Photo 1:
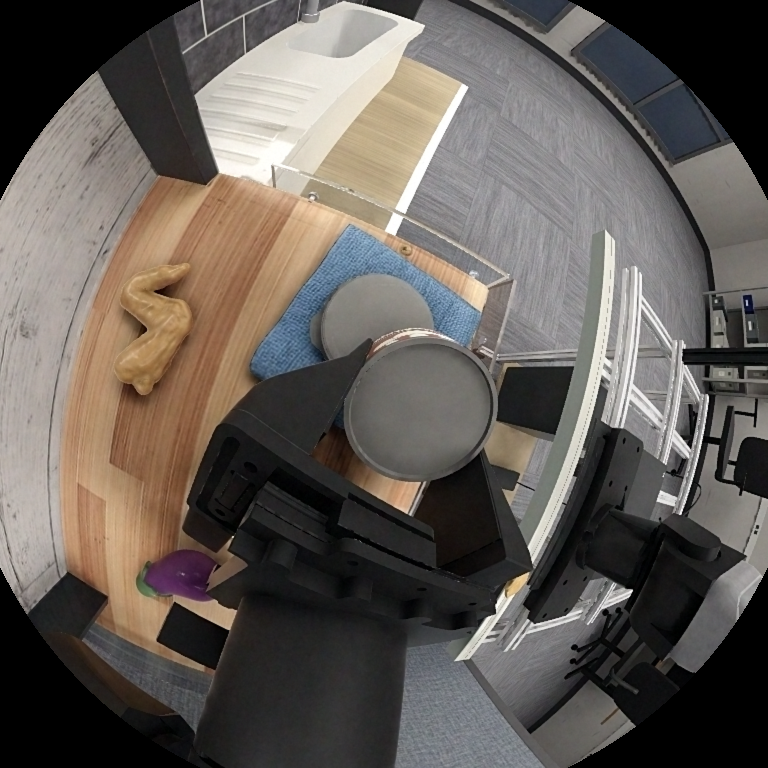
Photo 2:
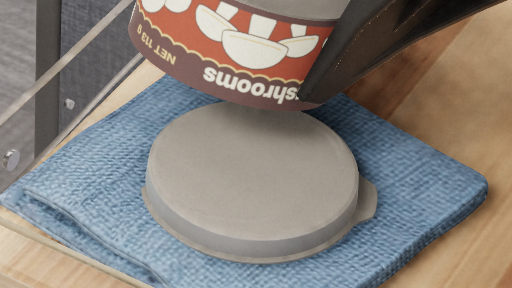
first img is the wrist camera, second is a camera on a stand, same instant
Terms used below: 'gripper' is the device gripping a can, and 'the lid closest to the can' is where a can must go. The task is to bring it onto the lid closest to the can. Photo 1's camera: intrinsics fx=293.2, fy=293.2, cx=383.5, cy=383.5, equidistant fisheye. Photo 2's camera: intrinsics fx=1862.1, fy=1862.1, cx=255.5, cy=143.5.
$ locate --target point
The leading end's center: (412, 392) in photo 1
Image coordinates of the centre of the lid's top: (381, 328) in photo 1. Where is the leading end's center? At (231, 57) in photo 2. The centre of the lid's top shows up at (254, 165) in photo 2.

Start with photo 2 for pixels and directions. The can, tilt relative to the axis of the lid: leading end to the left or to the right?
left
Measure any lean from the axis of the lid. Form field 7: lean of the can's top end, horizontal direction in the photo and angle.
Right, 12°
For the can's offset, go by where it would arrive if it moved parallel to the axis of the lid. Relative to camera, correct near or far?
Near
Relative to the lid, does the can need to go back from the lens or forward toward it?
Forward toward the lens, 33.9 mm.
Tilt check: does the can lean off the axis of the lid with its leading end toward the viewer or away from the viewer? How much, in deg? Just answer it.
toward, 15°
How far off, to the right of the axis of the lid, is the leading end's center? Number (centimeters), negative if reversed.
-1.03
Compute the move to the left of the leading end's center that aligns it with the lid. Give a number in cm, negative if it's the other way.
-1.03
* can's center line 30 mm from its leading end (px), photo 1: (424, 417)
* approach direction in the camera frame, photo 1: [-0.26, -0.04, 0.96]
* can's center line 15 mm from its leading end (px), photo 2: (246, 13)
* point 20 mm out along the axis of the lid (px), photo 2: (260, 113)
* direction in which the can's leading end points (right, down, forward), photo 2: [-0.31, 0.86, 0.41]
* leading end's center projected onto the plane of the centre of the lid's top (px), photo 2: (227, 90)
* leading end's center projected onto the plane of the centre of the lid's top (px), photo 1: (404, 390)
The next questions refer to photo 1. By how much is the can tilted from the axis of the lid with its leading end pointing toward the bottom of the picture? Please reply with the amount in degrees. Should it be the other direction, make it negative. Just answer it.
-14
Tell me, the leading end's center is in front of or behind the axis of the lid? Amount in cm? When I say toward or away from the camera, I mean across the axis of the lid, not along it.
behind, 0.78 cm
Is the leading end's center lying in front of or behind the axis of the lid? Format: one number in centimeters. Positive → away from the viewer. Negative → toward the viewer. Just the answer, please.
0.78
